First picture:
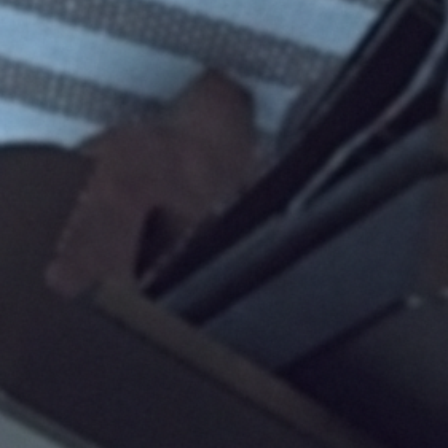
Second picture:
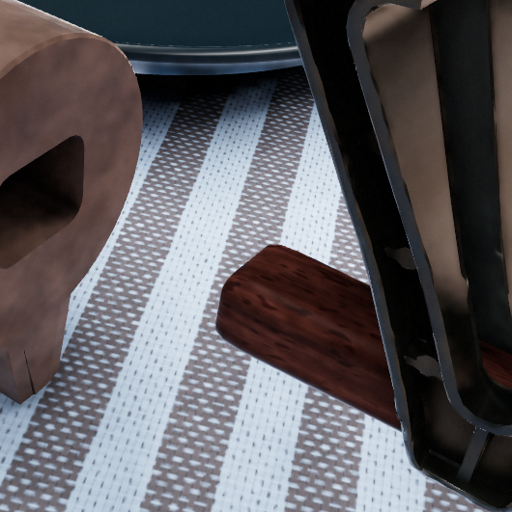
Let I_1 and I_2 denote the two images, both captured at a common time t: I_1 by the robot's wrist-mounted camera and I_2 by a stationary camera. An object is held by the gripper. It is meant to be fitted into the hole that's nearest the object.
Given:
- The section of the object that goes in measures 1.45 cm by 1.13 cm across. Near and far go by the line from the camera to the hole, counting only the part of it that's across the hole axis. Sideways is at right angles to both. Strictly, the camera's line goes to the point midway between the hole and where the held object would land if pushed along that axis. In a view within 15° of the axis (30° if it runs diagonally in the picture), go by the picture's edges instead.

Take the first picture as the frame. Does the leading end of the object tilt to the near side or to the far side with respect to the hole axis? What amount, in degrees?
1° to the far side
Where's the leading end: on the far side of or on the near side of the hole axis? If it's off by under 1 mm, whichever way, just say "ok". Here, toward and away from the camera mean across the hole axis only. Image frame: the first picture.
near side
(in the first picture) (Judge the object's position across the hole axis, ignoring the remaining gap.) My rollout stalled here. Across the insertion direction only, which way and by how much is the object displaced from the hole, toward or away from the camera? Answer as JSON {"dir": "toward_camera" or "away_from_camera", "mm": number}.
{"dir": "toward_camera", "mm": 2.1}
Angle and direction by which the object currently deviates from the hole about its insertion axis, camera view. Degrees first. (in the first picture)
7° clockwise
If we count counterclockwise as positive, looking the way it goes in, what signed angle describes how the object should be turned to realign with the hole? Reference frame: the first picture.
7°
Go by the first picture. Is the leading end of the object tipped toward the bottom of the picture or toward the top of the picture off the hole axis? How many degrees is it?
1° up
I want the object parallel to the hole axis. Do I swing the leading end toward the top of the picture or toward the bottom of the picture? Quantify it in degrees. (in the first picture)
1° down
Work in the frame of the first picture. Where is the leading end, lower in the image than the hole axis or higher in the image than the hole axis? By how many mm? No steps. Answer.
2.2 mm higher
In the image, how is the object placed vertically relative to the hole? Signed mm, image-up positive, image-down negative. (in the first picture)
+2.2 mm
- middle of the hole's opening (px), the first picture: [195, 269]
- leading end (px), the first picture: [314, 155]
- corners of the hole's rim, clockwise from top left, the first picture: [149, 197], [255, 254], [241, 342], [128, 285]
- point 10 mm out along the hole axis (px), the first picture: [233, 239]
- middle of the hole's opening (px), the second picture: [41, 201]
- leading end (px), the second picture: [240, 285]
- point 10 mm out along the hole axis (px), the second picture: [93, 229]
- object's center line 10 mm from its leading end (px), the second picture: [303, 316]
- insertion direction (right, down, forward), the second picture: [-0.83, -0.41, 0.37]
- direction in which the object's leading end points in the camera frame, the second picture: [-0.83, -0.40, 0.40]
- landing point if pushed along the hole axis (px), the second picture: [54, 189]
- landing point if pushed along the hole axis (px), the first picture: [178, 264]
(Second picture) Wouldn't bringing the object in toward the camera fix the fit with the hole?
Yes
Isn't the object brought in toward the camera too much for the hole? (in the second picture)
No
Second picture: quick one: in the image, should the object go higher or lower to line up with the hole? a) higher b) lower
b
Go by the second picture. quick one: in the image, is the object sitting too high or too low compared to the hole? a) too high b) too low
a
